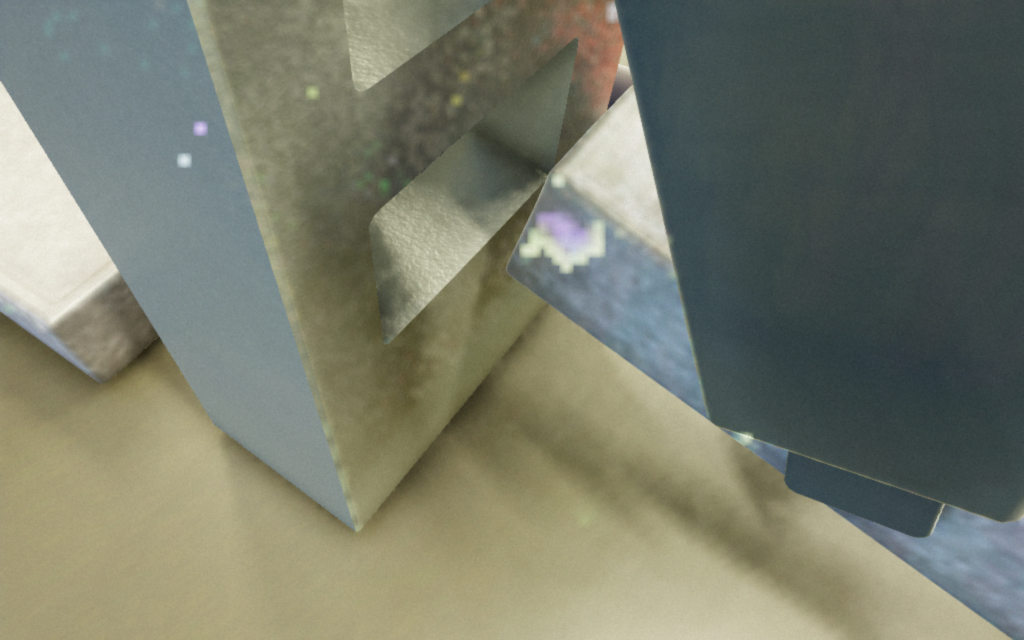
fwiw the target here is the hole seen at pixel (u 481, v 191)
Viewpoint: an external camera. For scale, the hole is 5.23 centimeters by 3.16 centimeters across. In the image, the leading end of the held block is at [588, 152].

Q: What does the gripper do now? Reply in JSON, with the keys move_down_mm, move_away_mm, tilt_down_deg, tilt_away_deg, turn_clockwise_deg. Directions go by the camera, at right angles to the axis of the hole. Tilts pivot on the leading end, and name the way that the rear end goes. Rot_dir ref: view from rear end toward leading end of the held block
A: {"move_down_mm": 14.6, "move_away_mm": -25.9, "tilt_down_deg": -6, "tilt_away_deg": -7, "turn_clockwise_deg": -2}
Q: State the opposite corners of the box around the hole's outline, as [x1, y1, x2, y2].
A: [367, 31, 580, 350]
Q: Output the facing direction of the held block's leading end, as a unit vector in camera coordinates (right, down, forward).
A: [-0.80, -0.59, 0.11]
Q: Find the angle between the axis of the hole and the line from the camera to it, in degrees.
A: 68 degrees
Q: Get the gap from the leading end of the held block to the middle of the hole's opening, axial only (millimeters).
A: 5.4 mm
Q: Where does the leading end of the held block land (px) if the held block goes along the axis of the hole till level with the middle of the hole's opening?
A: [564, 139]
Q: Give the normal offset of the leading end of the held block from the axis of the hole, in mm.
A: 29.7 mm
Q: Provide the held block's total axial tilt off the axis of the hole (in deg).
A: 9 degrees
